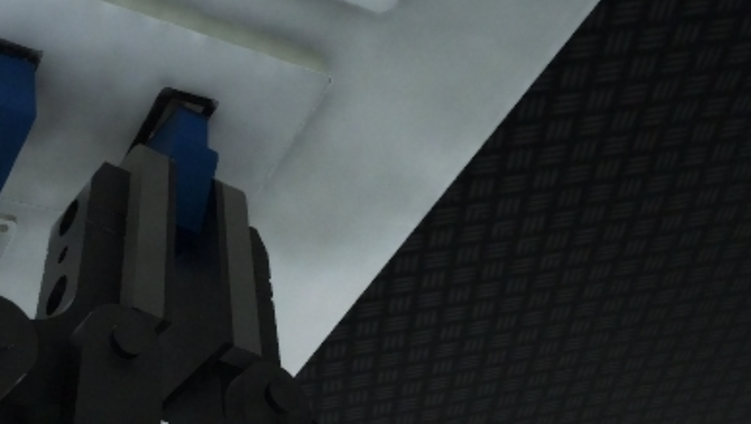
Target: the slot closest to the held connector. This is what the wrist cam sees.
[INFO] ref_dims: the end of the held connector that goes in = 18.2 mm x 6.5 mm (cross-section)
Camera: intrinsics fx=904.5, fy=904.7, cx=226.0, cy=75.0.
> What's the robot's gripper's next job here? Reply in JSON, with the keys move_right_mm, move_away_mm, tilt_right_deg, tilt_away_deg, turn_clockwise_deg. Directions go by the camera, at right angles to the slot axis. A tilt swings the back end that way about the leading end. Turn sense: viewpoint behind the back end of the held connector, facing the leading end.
{"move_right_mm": -0.3, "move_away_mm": 1.5, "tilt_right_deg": 10, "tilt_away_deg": 0, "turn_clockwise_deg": -6}
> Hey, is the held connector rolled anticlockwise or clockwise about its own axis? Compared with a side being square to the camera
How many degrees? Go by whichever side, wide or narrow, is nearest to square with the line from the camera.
29 deg clockwise
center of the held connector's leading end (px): (169, 139)
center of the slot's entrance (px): (167, 139)
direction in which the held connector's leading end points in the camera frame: [-0.02, -0.62, 0.78]
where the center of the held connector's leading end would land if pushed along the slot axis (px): (167, 133)
